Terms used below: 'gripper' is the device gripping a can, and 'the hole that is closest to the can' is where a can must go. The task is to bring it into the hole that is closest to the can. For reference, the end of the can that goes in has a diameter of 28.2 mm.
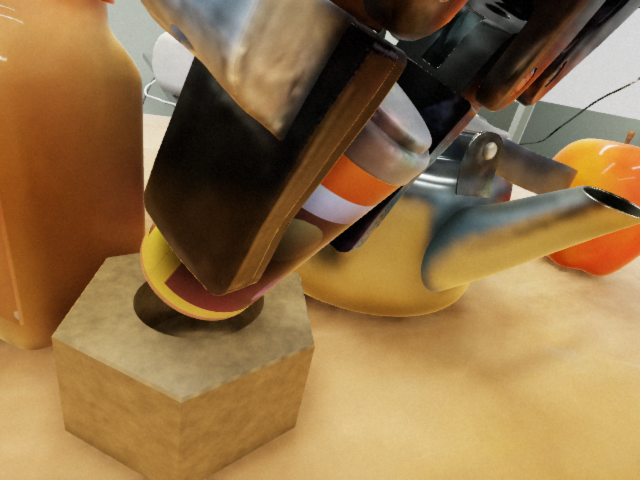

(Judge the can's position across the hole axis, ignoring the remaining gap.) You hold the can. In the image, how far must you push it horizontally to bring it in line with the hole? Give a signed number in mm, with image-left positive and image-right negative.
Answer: -1.0 mm
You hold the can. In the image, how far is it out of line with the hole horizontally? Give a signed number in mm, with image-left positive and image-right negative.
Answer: +1.0 mm
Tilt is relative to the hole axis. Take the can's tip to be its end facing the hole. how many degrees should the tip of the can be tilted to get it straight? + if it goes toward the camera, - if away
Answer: +24°
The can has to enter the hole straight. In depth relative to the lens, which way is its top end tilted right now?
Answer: Toward the lens
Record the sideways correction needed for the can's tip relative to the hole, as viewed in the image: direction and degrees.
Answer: Right, 26°
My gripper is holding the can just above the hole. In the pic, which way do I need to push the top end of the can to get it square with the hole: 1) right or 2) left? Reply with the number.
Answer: 2
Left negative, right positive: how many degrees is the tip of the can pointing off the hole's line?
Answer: -26°
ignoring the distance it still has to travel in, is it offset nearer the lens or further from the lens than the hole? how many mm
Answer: nearer the lens, 2.8 mm
